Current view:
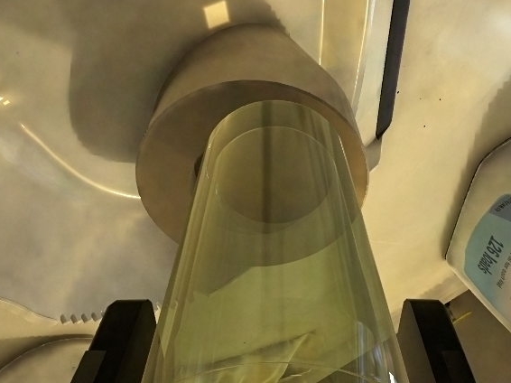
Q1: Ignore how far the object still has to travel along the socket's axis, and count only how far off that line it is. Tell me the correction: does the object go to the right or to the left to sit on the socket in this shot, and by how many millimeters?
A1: To the left, 6.9 millimeters

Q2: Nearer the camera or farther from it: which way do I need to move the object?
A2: Farther from it.

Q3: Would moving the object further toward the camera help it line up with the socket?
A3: No

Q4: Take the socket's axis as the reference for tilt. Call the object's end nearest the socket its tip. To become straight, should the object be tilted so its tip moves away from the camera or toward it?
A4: It should be tilted so its tip moves toward the camera.

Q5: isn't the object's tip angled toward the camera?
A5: no
